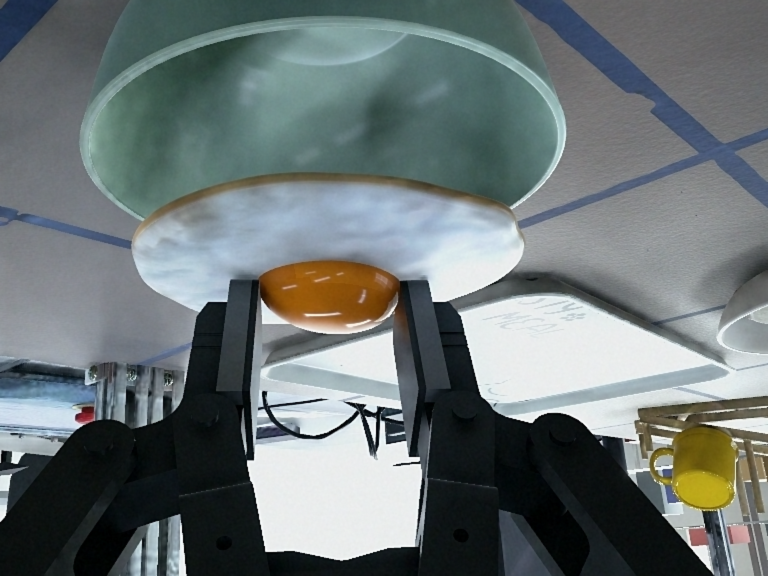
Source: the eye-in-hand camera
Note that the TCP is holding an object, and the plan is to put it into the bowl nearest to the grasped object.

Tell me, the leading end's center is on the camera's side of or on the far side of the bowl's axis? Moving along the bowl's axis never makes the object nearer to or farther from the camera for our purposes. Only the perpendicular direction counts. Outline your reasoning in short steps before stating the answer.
Leading end at [332, 254], bowl at [329, 172]
Gap along the axis ≈ 22.9 mm
Pushed straight in, it lands at [328, 170]
Its miss has a component of 1.7 px towards the camera
Scale that way ≈ 1.84 px/mm
Offset = 1.7 / 1.84 = 0.9 mm
=> camera's side

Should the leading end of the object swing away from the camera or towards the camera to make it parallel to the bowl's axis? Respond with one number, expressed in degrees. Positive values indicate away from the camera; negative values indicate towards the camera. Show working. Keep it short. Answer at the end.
If it were straight, the object would be seen about 68° from end-on
It's seen about 69° from end-on
Its back end leans 69 - 68 = 1° away from the camera, so its leading end points towards the camera
=> 1

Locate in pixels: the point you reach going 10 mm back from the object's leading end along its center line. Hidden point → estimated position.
[333, 293]

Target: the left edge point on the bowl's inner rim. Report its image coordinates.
[99, 179]

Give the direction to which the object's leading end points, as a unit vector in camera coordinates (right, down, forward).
[-0.04, -0.95, 0.31]

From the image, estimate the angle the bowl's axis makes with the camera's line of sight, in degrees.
62

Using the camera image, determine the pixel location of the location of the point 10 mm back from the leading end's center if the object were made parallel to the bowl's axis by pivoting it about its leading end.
[333, 292]

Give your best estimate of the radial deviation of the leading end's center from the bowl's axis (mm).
0.9
